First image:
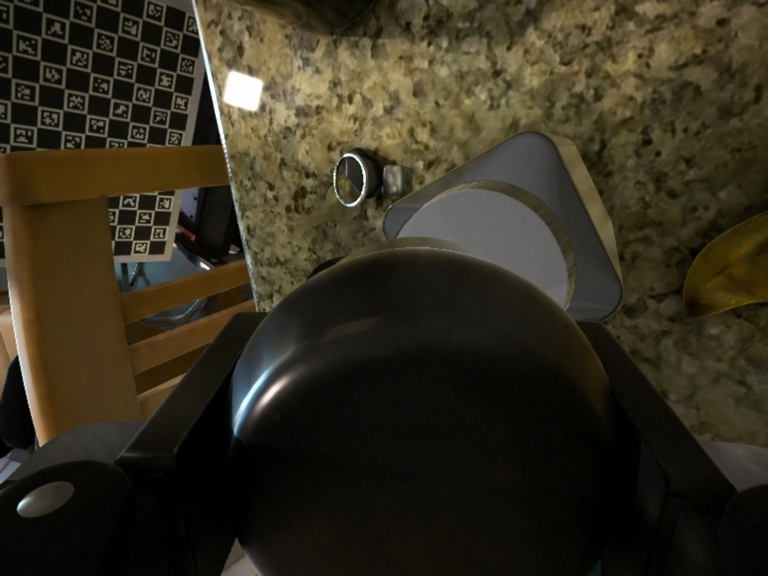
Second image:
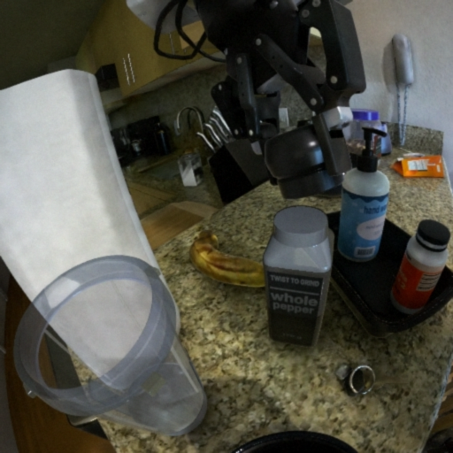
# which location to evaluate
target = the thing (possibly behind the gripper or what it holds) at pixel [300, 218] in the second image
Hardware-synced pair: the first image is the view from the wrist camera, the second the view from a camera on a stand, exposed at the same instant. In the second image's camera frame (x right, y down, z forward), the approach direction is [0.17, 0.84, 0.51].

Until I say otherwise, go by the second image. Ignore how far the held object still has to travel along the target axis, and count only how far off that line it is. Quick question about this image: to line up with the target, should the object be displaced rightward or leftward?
It should be displaced leftward.

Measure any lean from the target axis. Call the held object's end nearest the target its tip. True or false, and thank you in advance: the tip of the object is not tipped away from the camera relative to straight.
True

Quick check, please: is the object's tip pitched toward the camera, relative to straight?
Yes
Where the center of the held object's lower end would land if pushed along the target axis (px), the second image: (313, 215)
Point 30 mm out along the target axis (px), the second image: (299, 180)
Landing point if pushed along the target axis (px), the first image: (447, 318)
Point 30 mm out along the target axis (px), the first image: (428, 327)
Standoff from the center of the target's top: 22 mm
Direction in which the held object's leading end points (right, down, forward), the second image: [0.37, 0.90, 0.23]
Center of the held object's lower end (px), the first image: (414, 355)
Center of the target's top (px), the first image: (470, 282)

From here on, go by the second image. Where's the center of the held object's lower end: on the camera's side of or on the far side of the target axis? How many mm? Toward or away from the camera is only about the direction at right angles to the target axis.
5 mm to the far side
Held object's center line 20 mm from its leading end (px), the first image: (414, 408)
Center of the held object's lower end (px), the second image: (313, 187)
